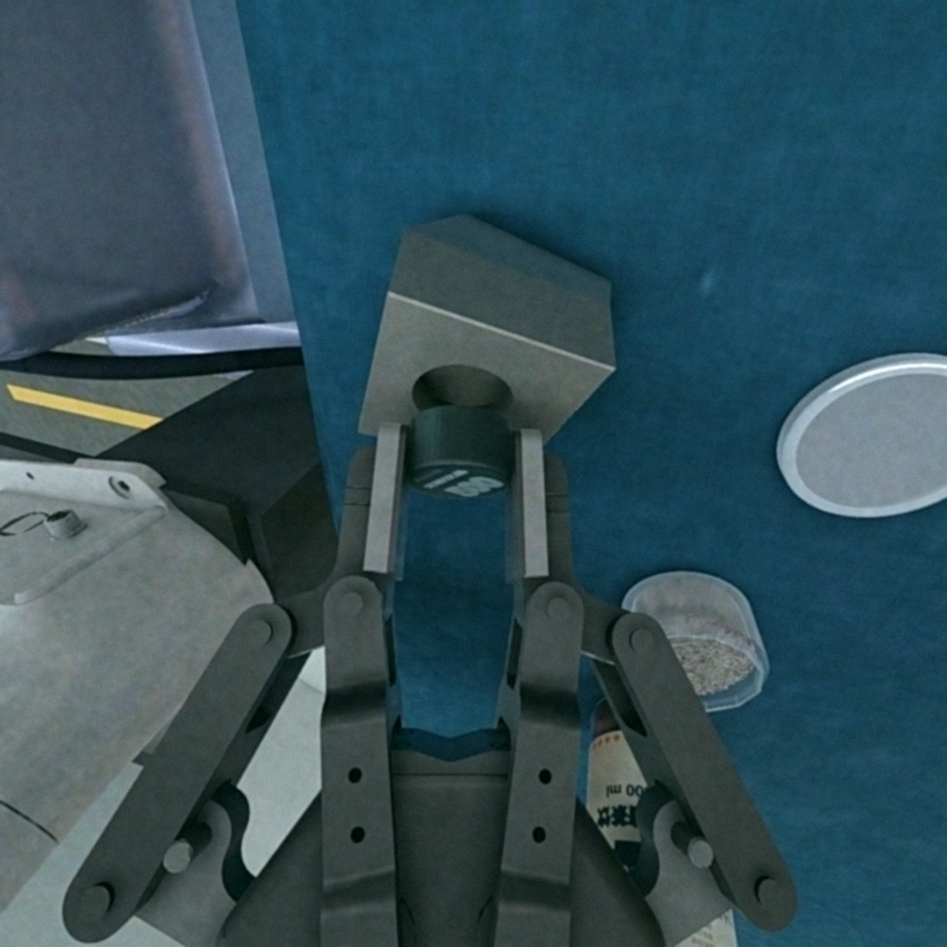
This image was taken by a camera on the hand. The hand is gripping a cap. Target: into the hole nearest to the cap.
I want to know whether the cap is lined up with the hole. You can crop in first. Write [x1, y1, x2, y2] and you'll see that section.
[370, 280, 590, 500]
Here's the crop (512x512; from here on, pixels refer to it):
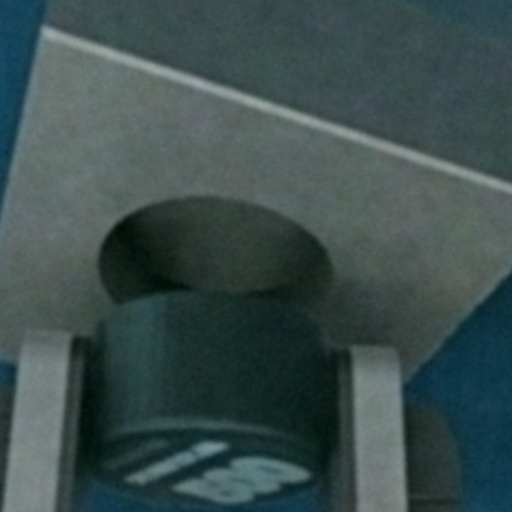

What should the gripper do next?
Tilt the cap's back end 4 deg left and 9 deg toward the camera, pivoting on its leading end. Then guide it straight in.
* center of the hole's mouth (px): (216, 280)
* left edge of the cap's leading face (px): (89, 341)
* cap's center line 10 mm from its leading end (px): (207, 427)
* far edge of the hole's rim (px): (208, 347)
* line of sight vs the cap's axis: 64 deg
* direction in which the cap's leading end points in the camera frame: [0.02, -0.94, 0.34]
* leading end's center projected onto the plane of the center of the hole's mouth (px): (217, 280)
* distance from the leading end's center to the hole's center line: 0.2 mm
